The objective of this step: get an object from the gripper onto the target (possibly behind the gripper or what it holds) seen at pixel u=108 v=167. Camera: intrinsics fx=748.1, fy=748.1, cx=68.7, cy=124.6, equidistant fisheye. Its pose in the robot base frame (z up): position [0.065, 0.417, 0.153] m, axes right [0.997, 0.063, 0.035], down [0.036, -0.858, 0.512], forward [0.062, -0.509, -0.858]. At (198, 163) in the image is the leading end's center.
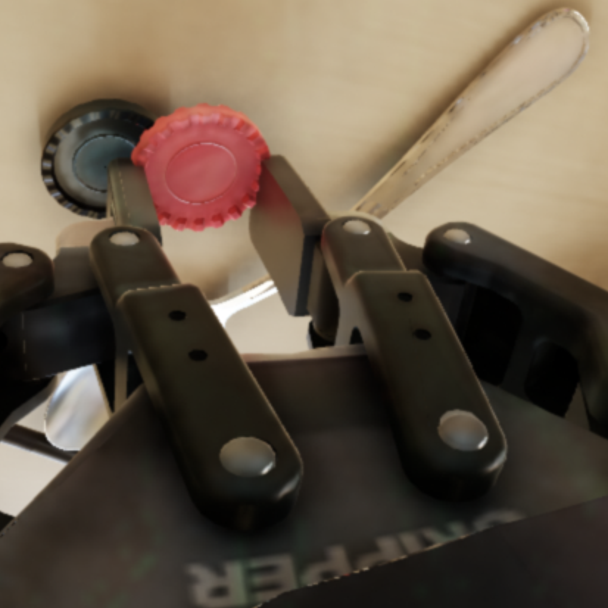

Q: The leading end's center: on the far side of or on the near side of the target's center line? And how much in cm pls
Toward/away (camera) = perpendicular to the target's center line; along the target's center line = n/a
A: Near side, 0.06 cm

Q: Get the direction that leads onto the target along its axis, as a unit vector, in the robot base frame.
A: [0.00, 0.00, -1.00]

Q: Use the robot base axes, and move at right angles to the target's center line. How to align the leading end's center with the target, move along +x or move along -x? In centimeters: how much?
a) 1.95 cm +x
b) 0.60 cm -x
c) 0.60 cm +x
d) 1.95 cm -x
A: d

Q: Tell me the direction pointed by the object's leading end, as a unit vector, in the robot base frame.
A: [-0.01, -0.01, -1.00]

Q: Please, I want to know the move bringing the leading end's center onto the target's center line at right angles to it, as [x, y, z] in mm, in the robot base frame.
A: [-19.5, -6.9, 0.0]

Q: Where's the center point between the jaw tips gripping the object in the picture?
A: (195, 193)

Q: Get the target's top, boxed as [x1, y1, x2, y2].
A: [40, 109, 174, 221]

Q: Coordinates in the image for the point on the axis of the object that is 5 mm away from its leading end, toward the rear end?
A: (202, 175)

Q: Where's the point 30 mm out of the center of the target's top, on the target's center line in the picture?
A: (119, 249)

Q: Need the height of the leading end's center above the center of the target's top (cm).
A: 0.75 cm

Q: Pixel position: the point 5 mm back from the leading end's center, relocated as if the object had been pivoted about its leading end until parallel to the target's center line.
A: (202, 176)

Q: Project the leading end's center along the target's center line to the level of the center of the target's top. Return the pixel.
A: (192, 145)

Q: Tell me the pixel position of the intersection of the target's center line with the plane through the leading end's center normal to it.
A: (110, 186)
